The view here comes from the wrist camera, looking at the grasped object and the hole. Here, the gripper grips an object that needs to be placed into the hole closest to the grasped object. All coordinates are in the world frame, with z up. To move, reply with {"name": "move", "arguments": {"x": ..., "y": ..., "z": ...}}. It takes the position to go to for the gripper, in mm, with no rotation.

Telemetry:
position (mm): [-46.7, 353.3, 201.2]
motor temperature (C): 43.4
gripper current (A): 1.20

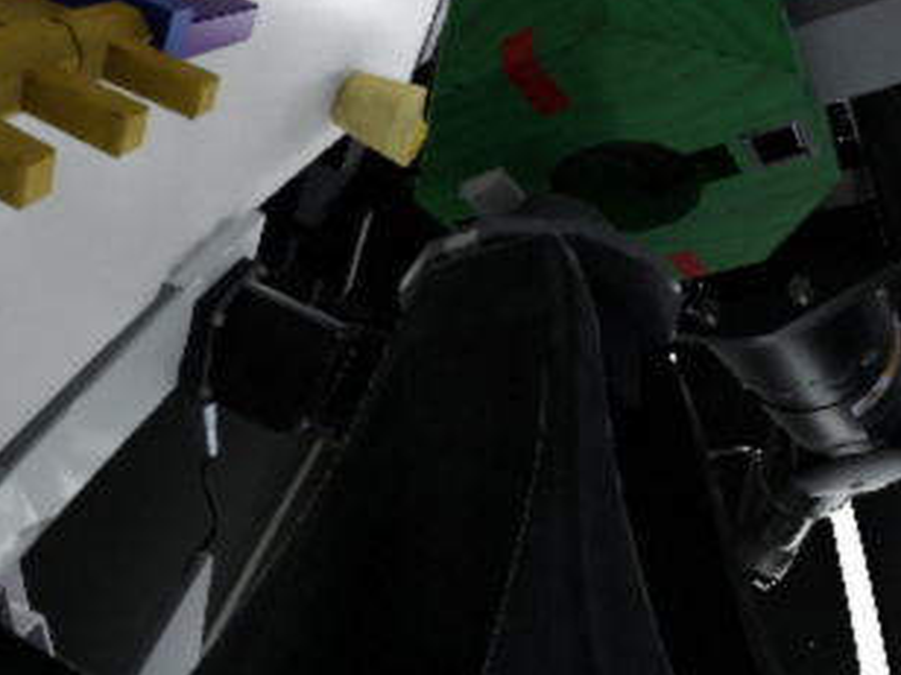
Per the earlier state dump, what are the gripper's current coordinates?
[-46.7, 353.3, 201.2]
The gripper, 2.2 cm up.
{"name": "move", "arguments": {"x": -46.7, "y": 353.3, "z": 223.2}}
